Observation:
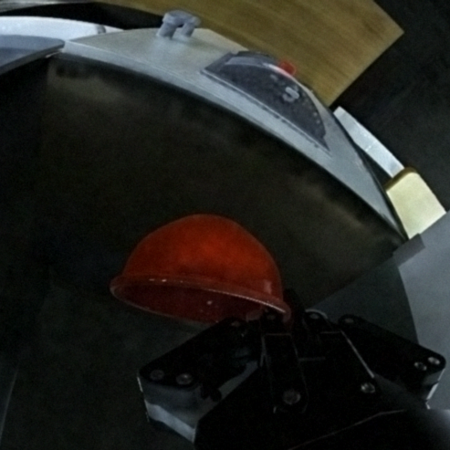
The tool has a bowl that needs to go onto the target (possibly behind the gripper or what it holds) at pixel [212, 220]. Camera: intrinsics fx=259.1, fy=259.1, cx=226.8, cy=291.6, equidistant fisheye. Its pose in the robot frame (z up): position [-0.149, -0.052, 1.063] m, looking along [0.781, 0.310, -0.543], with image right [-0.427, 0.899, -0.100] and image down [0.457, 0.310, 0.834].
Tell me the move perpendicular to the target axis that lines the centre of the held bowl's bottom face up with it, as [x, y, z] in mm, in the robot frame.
[2.3, -0.7, 0.0]
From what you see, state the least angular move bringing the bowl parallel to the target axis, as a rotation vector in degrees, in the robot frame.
[6, -17, 0]
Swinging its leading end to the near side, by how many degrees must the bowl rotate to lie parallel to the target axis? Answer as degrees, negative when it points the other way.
-18
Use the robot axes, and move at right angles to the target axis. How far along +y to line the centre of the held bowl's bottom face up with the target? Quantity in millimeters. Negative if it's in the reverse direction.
-1
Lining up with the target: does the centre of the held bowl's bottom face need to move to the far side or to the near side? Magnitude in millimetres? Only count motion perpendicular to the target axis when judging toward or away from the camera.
Far side, 2 mm
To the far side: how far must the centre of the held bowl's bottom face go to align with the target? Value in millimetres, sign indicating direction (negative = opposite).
2
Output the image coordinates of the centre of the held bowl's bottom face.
(211, 232)
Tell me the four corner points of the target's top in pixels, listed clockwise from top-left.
(49, 54), (408, 245), (294, 317), (42, 220)
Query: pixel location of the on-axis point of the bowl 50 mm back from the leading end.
(199, 305)
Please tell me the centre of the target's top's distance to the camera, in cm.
18.6 cm
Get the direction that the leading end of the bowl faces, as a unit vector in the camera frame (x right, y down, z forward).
[0.13, -0.96, 0.26]
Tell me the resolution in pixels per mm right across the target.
1.4
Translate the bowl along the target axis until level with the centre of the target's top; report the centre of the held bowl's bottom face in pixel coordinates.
(214, 218)
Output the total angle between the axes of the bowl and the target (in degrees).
18 degrees
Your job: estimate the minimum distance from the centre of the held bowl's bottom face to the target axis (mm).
2 mm
